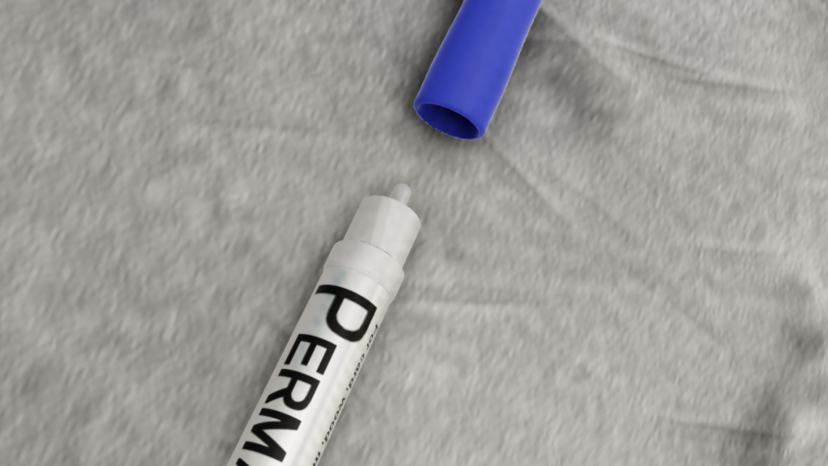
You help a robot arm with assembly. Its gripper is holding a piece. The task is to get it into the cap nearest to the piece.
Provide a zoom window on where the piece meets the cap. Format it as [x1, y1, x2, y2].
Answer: [180, 0, 590, 410]
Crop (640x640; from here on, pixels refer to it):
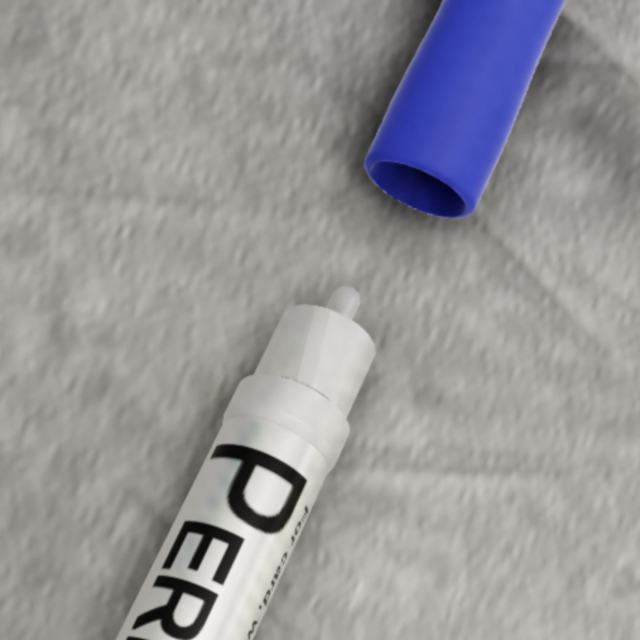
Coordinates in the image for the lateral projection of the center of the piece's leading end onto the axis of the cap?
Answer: (364,306)
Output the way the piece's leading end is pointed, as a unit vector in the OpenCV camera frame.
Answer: [0.36, -0.80, 0.48]
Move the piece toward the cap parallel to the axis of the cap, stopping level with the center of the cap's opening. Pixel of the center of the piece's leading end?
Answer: (406,170)
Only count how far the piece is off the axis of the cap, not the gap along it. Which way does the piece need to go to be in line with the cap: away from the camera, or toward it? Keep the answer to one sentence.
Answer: It needs to go away from the camera.
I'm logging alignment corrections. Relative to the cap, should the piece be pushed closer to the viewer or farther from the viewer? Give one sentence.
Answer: It should be pushed farther from the viewer.
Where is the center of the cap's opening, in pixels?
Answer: (417,189)
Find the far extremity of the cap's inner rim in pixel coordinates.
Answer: (409,205)
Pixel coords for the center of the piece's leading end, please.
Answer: (351,289)
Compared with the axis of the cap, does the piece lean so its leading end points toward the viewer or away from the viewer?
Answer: away
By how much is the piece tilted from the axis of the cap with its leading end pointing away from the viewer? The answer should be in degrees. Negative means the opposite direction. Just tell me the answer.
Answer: +15.1
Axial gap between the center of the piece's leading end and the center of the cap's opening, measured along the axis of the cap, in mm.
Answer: 18 mm
